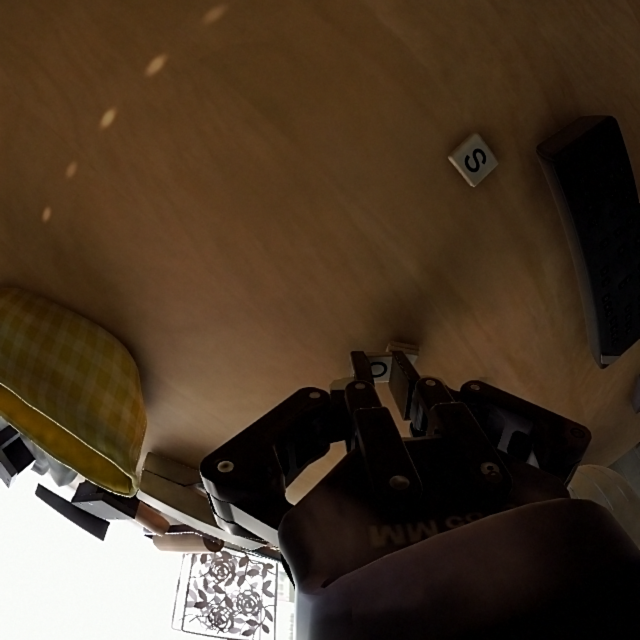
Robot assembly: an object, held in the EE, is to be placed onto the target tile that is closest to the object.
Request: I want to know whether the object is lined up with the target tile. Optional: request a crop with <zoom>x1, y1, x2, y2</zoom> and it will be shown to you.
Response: <zoom>310, 270, 480, 440</zoom>
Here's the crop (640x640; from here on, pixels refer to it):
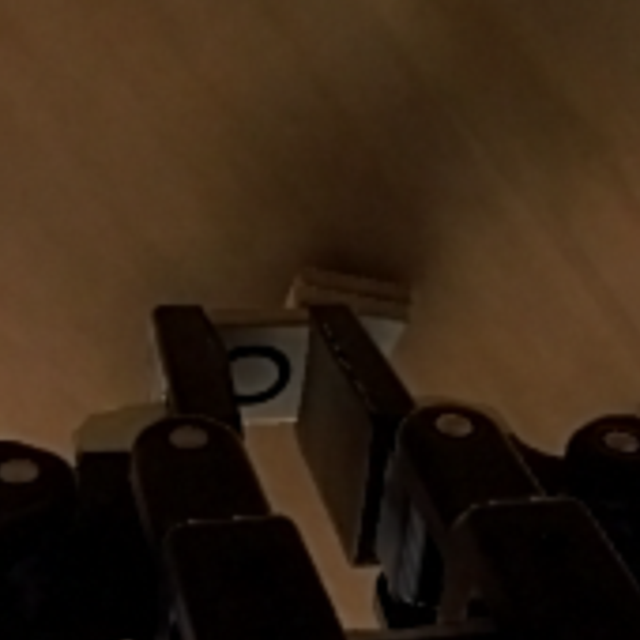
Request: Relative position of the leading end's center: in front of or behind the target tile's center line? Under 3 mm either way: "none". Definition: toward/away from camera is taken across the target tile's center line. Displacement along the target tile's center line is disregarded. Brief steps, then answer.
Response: Leading end at (246, 358), target tile at (334, 356)
Gap along the axis ≈ 2.7 mm
Pushed straight on, it lands at (243, 346)
Its miss has a component of 35.4 px toward the viewer
Scale that way ≈ 4.93 px/mm
Offset = 35.4 / 4.93 = 7.2 mm
Answer: In front
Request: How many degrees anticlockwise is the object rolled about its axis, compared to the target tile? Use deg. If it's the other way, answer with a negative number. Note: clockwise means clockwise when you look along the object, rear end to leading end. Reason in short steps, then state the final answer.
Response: Across its leading end, its midline runs from (182, 359) to (309, 357)
Matched to the target tile, that would run from (185, 347) to (305, 369)
So it's rolled about 14° anticlockwise
Answer: 14
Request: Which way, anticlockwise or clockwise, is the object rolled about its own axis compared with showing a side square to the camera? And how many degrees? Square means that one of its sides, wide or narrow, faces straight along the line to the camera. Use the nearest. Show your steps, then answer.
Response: Across its leading end, its midline runs from (182, 359) to (309, 357)
Square to the camera, that would run from (183, 375) to (308, 341)
So it's rolled about 18° clockwise
Answer: 18° clockwise
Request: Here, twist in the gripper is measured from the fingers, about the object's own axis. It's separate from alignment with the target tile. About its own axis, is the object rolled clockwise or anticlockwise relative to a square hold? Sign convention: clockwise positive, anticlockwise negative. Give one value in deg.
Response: 1
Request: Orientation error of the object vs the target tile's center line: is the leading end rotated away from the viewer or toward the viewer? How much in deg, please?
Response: 4° away
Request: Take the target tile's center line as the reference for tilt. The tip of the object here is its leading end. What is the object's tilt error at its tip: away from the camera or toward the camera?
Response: The tip is off by 4° away from the camera.
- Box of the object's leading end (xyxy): [177, 303, 317, 410]
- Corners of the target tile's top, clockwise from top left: (300, 297), (415, 319), (364, 410), (254, 393)
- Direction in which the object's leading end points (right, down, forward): [-0.02, -0.48, 0.88]
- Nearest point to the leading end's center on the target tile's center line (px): (338, 368)
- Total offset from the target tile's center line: 14.5 mm
